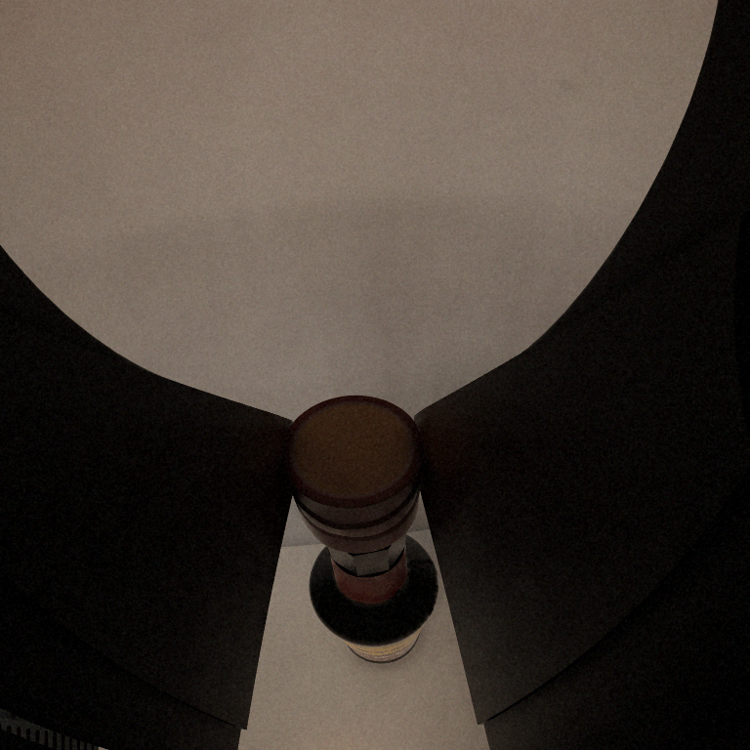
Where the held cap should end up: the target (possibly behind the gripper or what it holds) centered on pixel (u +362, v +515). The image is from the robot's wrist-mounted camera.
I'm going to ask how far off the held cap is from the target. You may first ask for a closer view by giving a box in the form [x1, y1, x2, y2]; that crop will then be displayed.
[230, 400, 460, 630]
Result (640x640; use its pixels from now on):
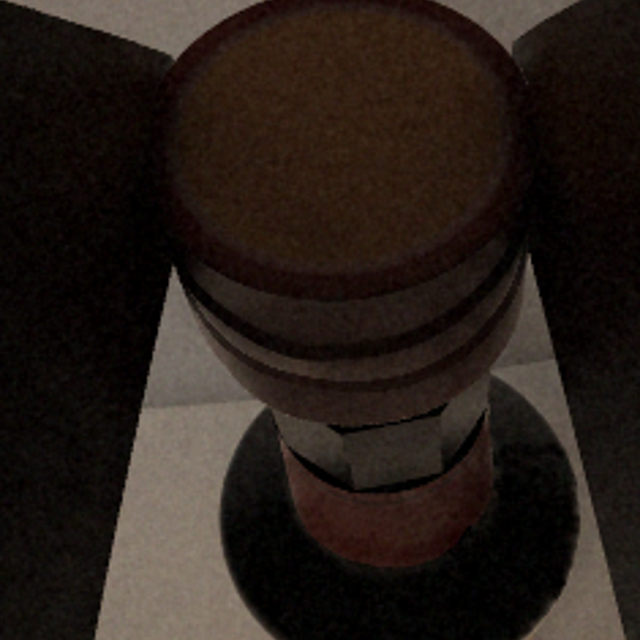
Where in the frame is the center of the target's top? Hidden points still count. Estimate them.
(367, 320)
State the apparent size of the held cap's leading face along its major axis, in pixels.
328
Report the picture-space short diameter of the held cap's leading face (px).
278
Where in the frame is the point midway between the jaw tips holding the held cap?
(333, 93)
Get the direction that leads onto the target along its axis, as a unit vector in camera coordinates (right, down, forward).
[0.04, 0.72, 0.69]
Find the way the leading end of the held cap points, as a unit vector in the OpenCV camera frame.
[0.04, 0.76, 0.65]
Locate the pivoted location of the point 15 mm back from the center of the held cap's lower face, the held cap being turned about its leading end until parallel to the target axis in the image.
(345, 199)
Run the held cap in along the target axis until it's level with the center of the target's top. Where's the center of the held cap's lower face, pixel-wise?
(368, 342)
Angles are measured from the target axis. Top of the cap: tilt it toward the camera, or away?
Toward
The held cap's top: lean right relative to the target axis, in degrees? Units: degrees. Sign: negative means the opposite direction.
1
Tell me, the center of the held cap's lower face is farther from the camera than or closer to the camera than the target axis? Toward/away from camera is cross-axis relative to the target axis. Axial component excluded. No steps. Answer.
Closer
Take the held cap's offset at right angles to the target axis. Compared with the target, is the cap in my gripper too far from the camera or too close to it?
It's too close to the camera.
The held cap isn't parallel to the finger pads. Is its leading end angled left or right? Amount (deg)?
1° right
